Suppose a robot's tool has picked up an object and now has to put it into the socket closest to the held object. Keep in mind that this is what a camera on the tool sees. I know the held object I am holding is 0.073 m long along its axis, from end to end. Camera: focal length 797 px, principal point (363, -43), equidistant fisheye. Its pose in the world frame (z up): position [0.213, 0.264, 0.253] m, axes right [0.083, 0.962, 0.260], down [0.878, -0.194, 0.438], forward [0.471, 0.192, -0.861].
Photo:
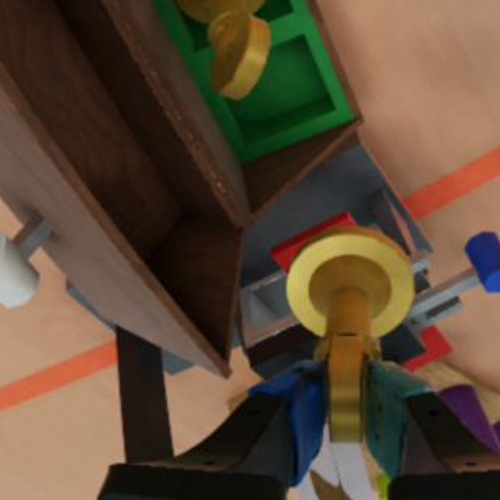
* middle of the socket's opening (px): (272, 92)
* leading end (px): (350, 281)
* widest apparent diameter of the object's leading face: 127 px
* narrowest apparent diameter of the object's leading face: 108 px
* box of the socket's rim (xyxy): [204, 32, 337, 147]
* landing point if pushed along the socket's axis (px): (287, 91)
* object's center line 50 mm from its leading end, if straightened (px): (395, 411)

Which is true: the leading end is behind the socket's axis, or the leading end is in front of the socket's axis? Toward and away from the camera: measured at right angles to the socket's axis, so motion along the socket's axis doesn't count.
behind

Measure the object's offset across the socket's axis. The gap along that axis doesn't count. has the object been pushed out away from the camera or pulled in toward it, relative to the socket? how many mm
pushed out away from the camera, 2 mm

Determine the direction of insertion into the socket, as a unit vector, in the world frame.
[0.00, 0.00, -1.00]

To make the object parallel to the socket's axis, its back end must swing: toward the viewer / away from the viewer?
away

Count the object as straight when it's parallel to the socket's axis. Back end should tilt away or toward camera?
away

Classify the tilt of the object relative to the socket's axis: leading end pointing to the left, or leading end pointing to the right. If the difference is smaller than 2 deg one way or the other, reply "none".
right

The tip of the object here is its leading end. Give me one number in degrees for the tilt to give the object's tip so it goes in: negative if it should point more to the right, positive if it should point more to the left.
+10°

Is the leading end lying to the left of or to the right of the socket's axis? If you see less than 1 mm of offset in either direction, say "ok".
right

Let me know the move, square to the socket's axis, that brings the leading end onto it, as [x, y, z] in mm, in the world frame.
[-1.0, -6.1, 0.0]

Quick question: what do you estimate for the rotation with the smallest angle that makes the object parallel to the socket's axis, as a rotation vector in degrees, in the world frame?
[-12, 23, 0]
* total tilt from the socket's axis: 26 deg
